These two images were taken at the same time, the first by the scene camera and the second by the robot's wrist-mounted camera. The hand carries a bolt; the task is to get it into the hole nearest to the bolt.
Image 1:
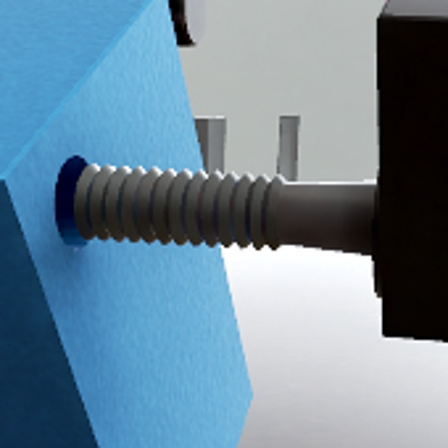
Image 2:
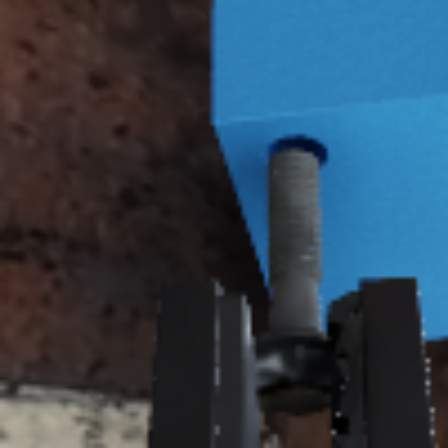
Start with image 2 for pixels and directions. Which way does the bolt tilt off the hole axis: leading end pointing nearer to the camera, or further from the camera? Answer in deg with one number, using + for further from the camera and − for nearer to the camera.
-3
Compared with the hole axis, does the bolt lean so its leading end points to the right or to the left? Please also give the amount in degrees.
1° right
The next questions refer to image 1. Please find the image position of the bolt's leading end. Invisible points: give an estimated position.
(91, 202)
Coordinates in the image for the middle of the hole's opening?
(76, 203)
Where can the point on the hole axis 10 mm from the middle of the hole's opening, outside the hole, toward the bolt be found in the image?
(171, 202)
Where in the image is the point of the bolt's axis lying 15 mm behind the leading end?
(235, 210)
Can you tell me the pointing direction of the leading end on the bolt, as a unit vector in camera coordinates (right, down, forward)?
[-0.99, -0.06, 0.09]
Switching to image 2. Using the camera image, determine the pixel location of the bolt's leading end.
(293, 164)
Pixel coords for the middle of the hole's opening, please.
(295, 156)
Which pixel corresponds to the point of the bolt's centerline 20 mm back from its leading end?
(295, 285)
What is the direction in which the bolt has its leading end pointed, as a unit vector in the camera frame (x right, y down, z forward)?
[-0.02, -0.88, 0.47]
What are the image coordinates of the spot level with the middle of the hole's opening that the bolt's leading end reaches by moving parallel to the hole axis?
(292, 155)
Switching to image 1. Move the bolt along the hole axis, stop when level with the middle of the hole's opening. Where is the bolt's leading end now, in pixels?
(74, 202)
